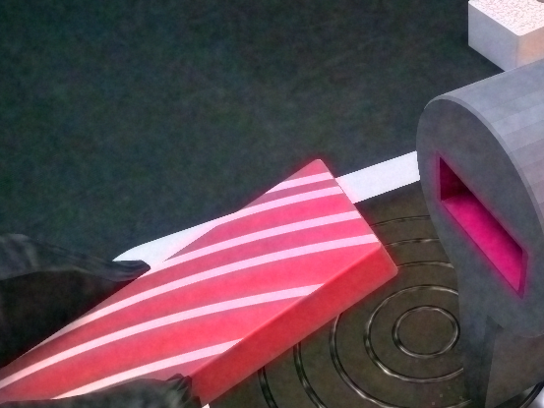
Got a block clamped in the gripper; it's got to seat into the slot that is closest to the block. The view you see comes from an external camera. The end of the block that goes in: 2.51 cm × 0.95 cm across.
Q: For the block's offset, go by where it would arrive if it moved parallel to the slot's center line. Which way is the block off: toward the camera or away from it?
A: Away from the camera, 7 mm.
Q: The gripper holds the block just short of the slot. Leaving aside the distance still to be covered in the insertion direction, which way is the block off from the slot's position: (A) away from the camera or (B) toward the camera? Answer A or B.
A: A
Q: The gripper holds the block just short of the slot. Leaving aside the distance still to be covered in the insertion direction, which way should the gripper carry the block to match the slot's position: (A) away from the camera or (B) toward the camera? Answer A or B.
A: B
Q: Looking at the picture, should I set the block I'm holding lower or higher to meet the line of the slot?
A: lower
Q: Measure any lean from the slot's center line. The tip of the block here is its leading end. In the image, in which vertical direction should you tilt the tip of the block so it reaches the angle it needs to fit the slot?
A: Down
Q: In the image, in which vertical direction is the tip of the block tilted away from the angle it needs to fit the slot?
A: Up
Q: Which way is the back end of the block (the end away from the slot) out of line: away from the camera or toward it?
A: Away from the camera
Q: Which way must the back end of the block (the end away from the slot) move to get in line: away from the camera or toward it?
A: Toward it
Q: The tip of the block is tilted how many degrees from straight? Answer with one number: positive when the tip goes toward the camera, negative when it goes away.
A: +12°
